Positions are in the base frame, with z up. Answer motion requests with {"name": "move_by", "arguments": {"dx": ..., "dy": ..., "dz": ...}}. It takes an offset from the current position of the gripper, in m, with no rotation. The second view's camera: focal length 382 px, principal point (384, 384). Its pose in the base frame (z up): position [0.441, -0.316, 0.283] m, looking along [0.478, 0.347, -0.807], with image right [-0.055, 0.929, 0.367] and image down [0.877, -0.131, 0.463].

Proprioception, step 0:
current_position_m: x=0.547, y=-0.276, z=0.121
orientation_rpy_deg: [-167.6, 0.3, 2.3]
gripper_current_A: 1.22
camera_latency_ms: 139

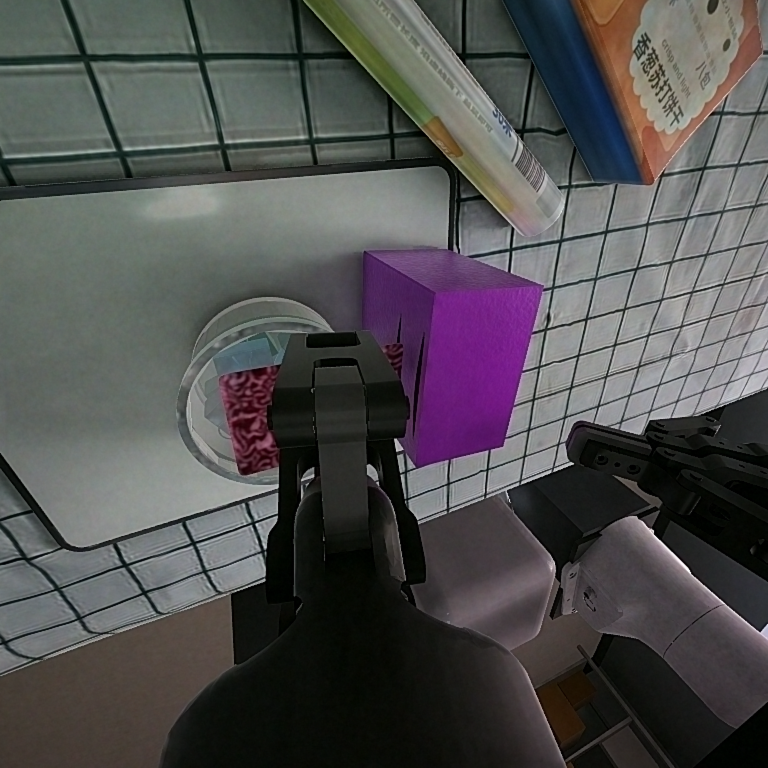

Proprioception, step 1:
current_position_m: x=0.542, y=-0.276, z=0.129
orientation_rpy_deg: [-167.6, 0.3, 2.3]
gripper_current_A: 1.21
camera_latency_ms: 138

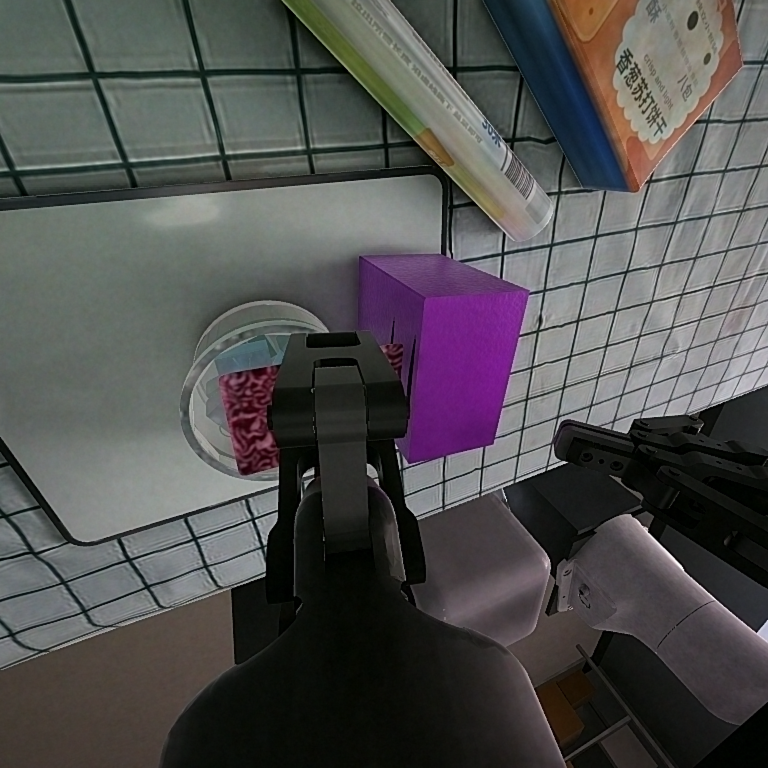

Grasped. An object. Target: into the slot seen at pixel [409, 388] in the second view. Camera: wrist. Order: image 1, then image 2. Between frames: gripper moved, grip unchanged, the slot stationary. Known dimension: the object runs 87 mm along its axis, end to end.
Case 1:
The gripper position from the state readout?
x=0.542, y=-0.276, z=0.129
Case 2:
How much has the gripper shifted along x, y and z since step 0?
x=-0.005, y=0.000, z=0.008
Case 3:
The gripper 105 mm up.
{"name": "move_by", "arguments": {"dx": 0.000, "dy": 0.000, "dz": 0.105}}
